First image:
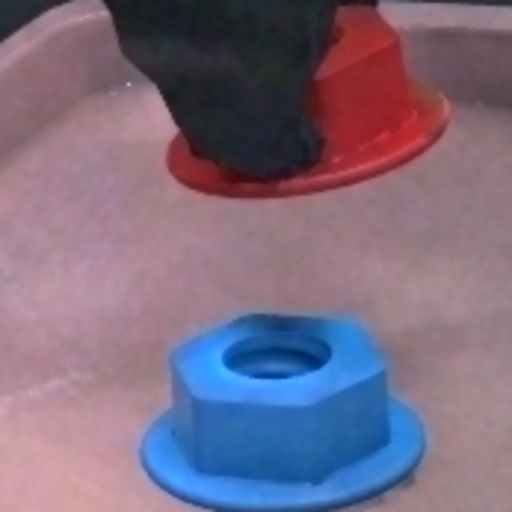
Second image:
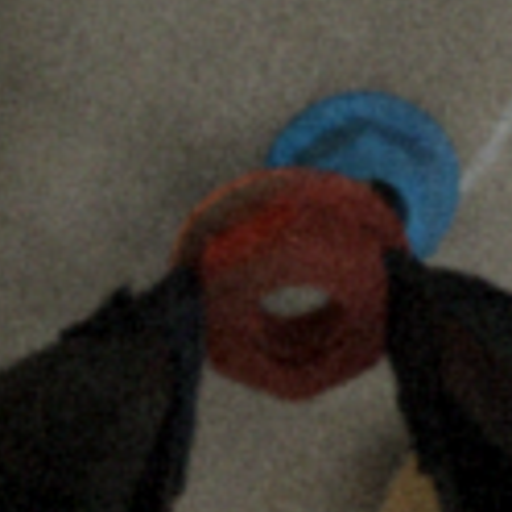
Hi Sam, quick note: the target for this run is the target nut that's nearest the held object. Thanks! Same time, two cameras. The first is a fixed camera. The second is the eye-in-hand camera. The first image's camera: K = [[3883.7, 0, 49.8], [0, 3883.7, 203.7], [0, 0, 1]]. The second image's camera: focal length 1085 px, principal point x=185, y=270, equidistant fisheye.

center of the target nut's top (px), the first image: x=277, y=354
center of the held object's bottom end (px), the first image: x=309, y=144
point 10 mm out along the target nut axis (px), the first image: x=272, y=278
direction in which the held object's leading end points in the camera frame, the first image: [0.20, 0.91, 0.36]
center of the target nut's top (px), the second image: x=368, y=216
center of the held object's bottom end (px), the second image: x=291, y=271
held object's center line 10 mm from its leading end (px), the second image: x=295, y=313
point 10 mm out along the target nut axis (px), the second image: x=375, y=243
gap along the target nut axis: 21.8 mm
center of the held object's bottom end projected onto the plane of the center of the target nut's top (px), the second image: x=285, y=210
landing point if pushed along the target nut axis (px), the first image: x=319, y=309
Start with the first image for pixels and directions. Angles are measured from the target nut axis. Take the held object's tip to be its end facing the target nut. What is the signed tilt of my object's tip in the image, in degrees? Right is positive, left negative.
7°
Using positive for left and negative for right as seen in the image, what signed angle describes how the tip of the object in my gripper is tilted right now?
-7°
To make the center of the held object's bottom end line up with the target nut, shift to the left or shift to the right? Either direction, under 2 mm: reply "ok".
left
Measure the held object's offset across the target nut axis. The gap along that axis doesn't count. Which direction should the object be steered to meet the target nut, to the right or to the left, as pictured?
It should be steered to the left.
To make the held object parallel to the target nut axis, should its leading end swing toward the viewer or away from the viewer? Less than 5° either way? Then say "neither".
neither
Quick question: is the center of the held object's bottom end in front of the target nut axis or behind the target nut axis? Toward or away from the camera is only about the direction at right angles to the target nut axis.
behind
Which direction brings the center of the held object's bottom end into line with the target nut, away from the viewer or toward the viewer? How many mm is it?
toward, 12.2 mm
